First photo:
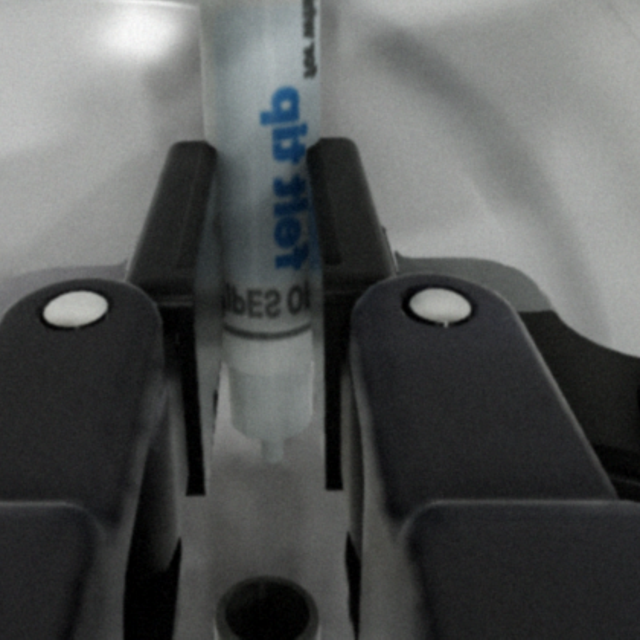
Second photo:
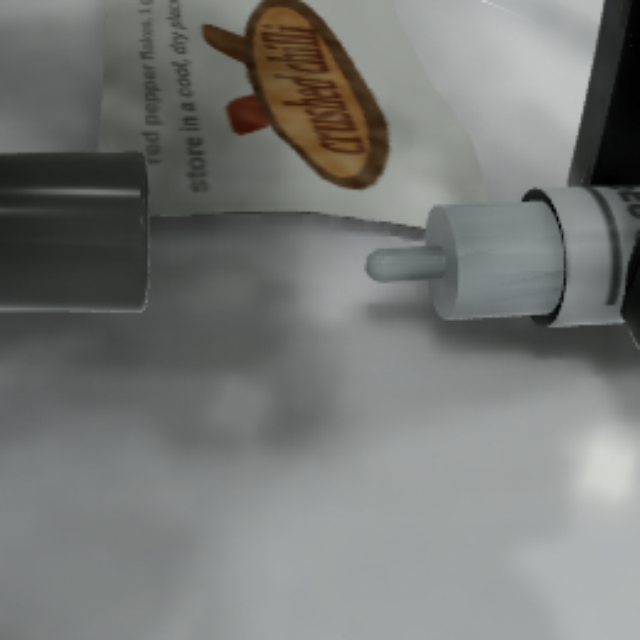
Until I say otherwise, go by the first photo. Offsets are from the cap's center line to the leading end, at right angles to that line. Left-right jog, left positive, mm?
0.7 mm
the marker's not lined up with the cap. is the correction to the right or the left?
to the left
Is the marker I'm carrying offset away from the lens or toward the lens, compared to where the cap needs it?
It's offset away from the lens.
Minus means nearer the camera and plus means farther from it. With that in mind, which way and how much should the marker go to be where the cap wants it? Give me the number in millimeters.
-3.4 mm
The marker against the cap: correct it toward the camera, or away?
toward the camera
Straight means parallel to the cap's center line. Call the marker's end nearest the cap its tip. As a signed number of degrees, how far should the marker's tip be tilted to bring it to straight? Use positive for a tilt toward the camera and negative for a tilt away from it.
+7°
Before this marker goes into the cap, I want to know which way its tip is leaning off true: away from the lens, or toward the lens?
Away from the lens
